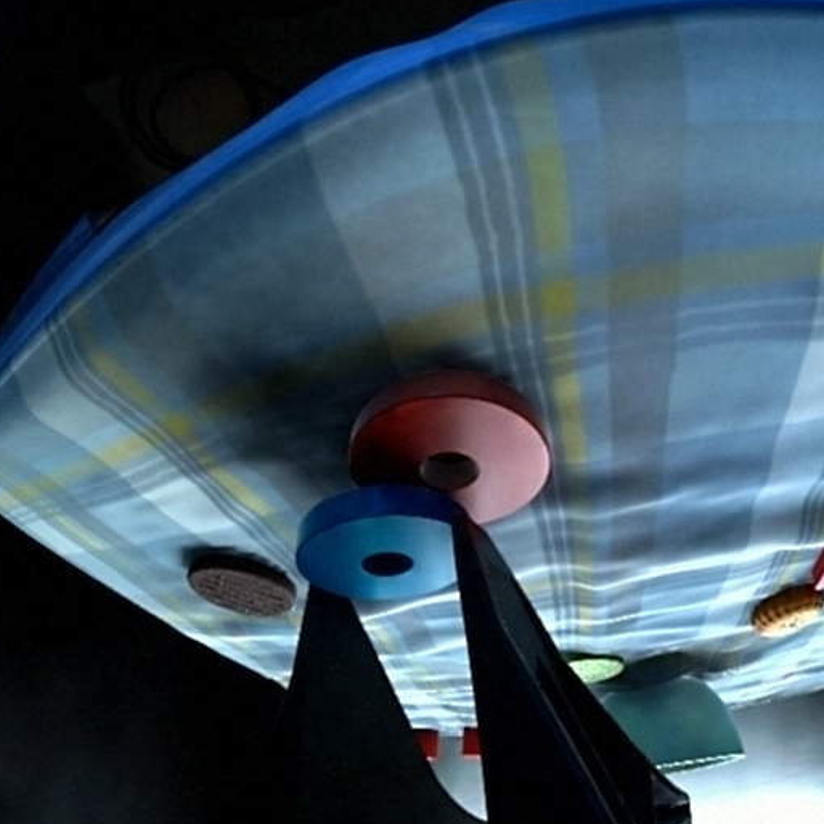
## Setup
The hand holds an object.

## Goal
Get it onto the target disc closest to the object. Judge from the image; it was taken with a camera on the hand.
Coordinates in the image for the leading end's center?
x=385, y=536
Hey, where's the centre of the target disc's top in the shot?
x=449, y=472
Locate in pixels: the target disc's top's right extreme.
x=548, y=479
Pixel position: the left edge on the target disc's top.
x=347, y=465
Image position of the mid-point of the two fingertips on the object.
x=395, y=557
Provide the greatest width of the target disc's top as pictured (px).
204
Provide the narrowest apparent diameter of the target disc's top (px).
132
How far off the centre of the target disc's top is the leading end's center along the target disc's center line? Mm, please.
4.0 mm
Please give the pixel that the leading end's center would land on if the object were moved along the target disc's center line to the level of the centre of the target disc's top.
x=386, y=523
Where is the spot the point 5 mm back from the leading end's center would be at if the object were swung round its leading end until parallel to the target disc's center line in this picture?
x=383, y=553
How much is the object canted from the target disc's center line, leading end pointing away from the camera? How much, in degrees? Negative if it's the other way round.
-1
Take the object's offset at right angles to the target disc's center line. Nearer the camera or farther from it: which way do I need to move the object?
Nearer the camera.
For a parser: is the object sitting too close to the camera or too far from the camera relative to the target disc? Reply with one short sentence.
It is too far from the camera.
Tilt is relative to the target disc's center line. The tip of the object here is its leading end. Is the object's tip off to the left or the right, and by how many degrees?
The left, 8°
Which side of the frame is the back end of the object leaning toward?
Right
